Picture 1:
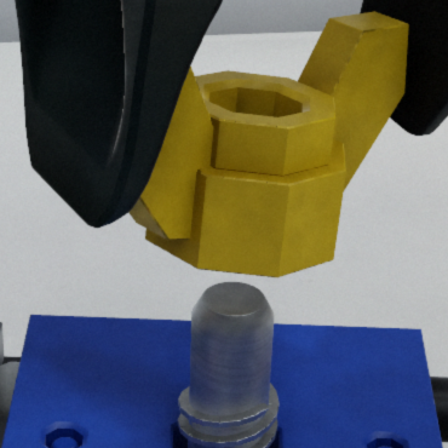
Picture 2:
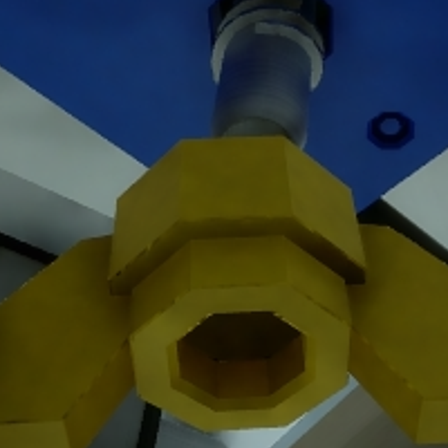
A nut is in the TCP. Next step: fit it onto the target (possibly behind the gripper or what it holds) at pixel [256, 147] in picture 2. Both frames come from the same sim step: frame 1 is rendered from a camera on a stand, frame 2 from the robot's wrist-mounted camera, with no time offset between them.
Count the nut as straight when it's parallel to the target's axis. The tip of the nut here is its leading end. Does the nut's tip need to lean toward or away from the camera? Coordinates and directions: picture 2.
It needs to lean toward the camera.
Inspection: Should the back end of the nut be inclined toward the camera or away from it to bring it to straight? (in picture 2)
The back end should be inclined 4° away from the camera.
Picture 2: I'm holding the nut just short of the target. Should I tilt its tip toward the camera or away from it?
Toward the camera.
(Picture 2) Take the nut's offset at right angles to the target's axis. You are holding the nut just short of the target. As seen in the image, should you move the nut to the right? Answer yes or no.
Yes
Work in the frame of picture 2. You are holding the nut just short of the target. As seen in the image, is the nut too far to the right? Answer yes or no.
No
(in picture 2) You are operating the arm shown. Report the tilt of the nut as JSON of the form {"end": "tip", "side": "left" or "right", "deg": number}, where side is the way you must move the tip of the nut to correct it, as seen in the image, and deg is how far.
{"end": "tip", "side": "right", "deg": 7}
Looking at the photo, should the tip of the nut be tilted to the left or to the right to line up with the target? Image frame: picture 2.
To the right.
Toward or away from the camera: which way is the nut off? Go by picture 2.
Away from the camera
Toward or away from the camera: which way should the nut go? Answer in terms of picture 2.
Toward the camera
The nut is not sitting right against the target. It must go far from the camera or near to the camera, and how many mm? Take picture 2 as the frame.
Near to the camera, by 3.2 mm.
